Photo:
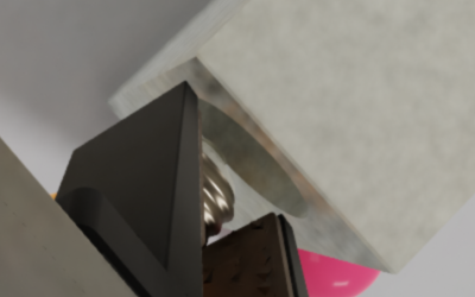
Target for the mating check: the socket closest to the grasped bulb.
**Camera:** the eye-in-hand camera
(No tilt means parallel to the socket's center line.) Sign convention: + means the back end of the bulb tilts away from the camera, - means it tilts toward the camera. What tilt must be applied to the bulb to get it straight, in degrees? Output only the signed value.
+7

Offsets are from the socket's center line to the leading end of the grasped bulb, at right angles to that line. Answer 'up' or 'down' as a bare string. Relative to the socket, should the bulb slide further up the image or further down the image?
down
